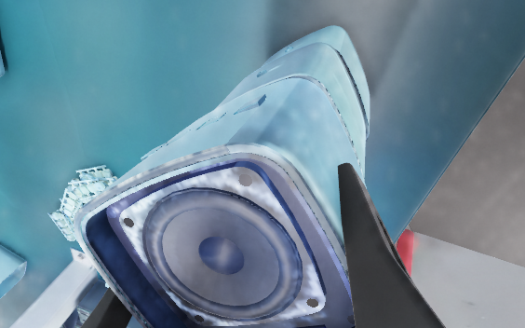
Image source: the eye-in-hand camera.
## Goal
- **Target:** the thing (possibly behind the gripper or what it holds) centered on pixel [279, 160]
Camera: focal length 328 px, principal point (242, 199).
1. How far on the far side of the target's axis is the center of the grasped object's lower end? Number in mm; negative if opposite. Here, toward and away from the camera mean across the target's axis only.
-8.2
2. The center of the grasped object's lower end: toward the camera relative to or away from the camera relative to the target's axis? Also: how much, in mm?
Toward, 8.2 mm
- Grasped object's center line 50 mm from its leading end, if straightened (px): (231, 267)
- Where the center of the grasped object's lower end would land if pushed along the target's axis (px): (283, 147)
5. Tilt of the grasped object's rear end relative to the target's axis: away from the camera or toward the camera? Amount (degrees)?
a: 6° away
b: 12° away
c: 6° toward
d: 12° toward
c
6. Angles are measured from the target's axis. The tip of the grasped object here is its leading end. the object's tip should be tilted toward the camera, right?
yes
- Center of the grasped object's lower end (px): (268, 181)
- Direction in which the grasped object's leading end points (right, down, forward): [0.29, -0.50, 0.81]
